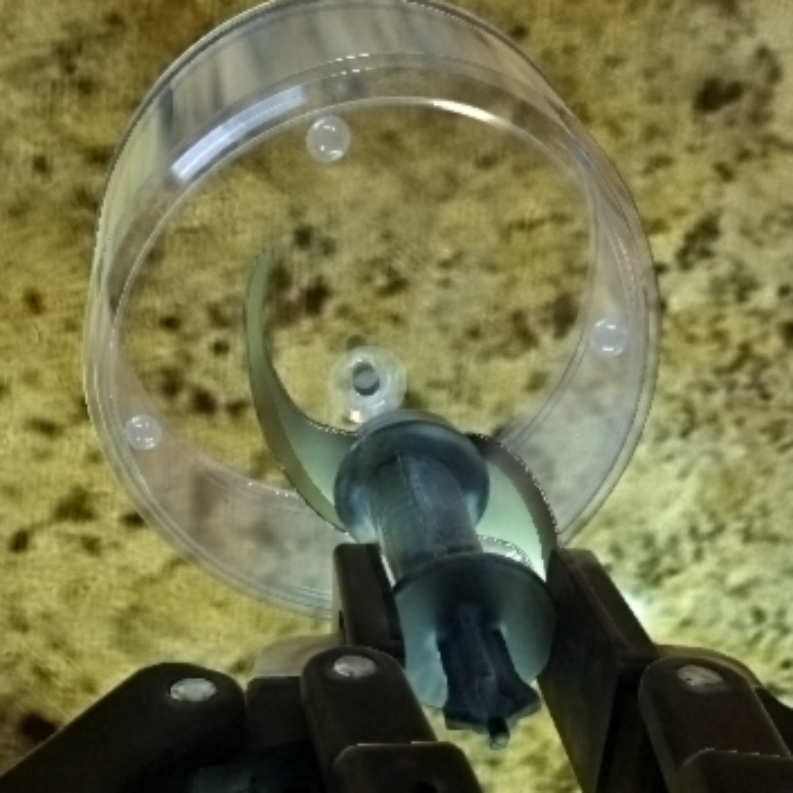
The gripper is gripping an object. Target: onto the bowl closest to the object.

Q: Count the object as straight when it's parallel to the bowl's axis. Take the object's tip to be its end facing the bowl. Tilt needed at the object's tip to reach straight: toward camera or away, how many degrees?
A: Away, 5°
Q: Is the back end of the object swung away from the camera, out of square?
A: Yes
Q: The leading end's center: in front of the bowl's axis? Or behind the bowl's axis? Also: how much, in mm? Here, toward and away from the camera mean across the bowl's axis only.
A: 15.5 mm behind
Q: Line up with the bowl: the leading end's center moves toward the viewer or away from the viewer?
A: Toward
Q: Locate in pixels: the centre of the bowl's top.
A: [375, 386]
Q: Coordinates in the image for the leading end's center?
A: [404, 470]
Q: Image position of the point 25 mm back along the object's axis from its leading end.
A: [425, 534]
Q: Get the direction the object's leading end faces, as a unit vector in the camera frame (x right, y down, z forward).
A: [-0.03, -0.54, 0.84]
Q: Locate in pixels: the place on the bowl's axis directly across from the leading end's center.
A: [377, 396]
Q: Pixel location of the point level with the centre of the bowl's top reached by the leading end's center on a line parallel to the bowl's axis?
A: [401, 458]
